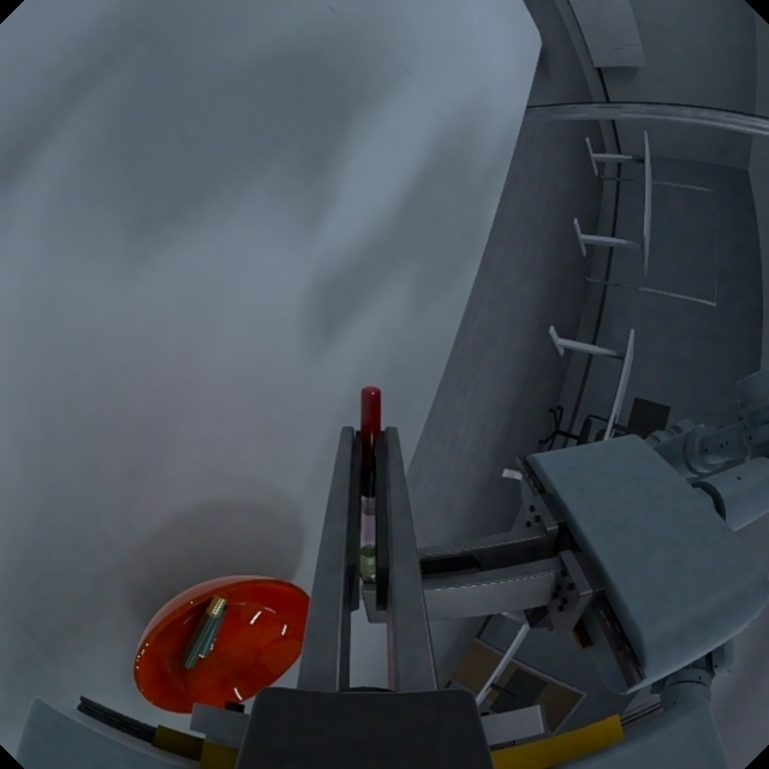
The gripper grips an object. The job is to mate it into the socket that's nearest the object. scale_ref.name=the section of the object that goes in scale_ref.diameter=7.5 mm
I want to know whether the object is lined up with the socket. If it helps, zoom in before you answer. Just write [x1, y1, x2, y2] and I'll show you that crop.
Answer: [290, 480, 420, 610]
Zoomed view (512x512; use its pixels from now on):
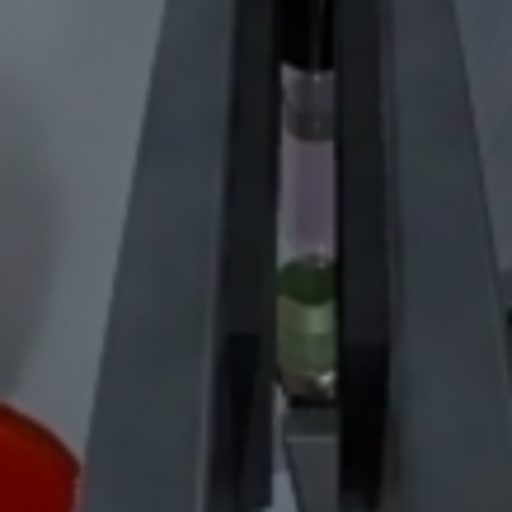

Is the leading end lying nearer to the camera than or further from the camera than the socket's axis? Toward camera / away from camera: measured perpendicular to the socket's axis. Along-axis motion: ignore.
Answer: further

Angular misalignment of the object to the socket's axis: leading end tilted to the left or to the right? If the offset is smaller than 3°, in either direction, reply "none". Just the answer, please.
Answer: left

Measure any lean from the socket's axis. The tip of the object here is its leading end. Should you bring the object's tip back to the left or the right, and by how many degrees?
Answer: The right, 5°
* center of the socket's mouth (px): (310, 279)
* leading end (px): (315, 248)
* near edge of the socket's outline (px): (313, 304)
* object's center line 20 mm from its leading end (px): (315, 117)
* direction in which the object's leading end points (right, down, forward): [-0.02, 0.91, 0.41]
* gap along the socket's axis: 2.8 mm
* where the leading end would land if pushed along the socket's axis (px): (318, 264)
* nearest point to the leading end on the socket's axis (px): (307, 263)
